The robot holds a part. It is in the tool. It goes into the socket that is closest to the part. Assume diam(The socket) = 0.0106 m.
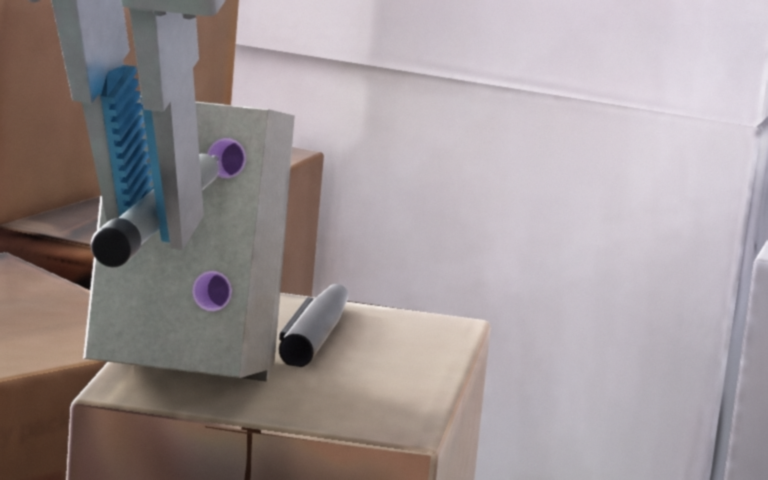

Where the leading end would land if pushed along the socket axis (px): (216, 158)
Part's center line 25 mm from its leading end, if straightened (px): (196, 155)
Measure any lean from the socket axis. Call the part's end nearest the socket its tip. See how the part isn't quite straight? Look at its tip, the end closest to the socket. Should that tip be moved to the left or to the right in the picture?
Left
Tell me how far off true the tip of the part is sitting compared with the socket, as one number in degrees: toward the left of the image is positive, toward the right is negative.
-9°
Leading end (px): (216, 158)
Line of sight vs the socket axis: 13°
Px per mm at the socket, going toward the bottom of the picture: 3.4
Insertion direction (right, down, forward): [0.15, -0.01, 0.99]
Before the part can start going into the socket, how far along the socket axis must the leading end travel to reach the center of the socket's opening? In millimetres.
Unclear from nearly end-on: probably 0 to 59 mm. A side view would help.
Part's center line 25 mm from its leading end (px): (185, 184)
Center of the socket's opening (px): (226, 158)
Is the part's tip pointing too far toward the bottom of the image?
No
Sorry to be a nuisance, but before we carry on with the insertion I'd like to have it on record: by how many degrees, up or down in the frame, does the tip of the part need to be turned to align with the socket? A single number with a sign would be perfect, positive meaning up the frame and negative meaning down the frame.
-19°
